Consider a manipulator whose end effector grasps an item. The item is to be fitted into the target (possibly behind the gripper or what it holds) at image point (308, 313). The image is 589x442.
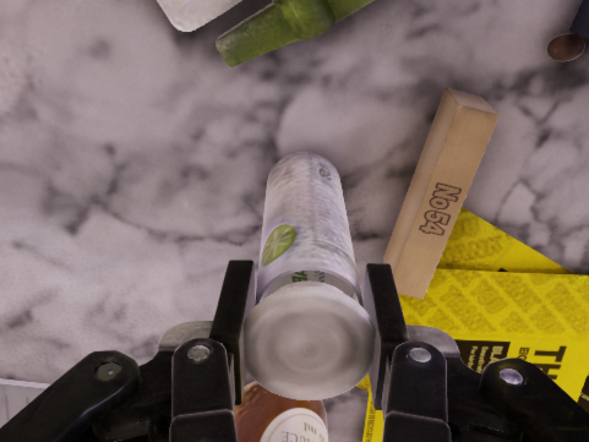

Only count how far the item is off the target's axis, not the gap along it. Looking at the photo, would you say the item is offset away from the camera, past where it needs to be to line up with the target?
Yes

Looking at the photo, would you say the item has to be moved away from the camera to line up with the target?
No
